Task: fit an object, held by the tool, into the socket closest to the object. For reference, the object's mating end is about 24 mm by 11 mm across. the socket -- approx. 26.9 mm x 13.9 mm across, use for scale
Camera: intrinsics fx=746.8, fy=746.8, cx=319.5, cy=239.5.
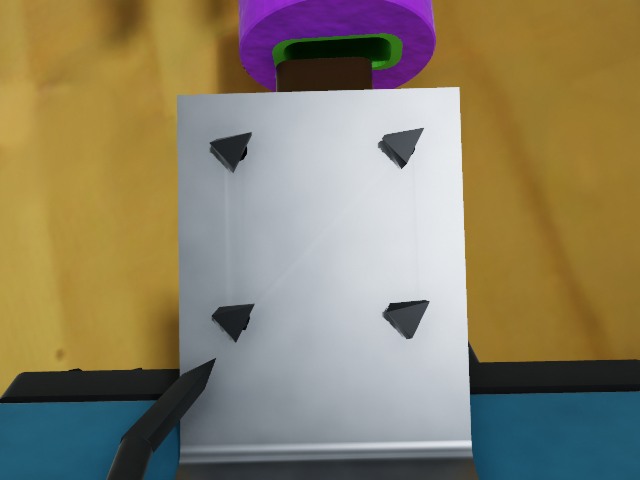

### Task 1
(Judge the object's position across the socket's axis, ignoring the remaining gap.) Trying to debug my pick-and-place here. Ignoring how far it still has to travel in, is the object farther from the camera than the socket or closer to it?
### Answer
Farther
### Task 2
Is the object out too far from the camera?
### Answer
Yes
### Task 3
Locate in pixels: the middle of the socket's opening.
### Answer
x=337, y=55
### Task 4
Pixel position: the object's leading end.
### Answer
x=324, y=69
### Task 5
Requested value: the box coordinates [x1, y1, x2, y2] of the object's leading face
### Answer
[276, 56, 371, 82]
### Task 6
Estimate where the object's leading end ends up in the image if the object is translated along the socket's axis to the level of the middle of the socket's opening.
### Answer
x=323, y=58
